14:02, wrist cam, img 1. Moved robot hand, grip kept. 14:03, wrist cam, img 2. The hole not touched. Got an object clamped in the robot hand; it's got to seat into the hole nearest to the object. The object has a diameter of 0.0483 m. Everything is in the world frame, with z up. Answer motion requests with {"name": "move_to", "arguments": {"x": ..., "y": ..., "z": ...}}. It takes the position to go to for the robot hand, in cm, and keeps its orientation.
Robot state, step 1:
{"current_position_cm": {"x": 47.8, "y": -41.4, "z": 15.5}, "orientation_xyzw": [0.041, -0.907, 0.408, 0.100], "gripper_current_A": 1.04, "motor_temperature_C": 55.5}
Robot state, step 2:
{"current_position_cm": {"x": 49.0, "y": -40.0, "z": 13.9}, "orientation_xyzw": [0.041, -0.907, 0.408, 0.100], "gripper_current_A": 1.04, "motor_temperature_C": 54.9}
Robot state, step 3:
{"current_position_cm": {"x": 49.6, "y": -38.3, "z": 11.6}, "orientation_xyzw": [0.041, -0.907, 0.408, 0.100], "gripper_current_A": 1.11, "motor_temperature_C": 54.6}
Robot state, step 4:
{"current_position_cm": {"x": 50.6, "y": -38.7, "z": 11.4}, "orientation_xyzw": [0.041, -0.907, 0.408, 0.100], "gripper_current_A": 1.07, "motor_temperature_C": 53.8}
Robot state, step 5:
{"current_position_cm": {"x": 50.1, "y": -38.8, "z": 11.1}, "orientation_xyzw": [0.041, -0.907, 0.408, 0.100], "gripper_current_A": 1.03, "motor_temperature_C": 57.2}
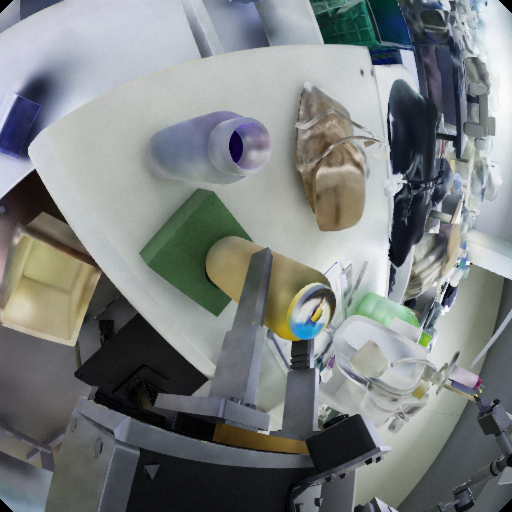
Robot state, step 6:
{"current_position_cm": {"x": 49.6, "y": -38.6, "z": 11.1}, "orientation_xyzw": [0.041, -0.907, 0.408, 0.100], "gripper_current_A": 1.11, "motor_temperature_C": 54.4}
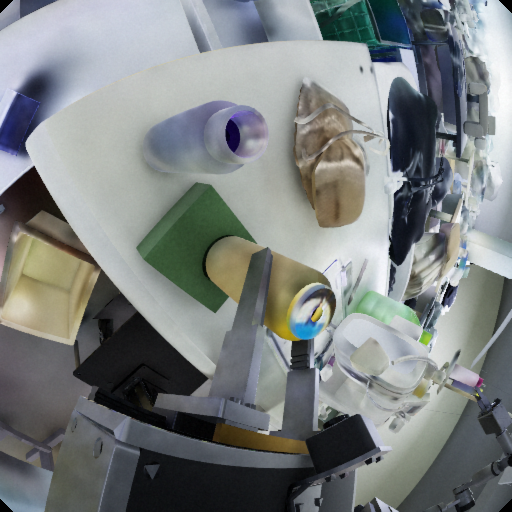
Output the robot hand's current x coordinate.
49.6 cm

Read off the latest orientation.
[0.041, -0.907, 0.408, 0.100]
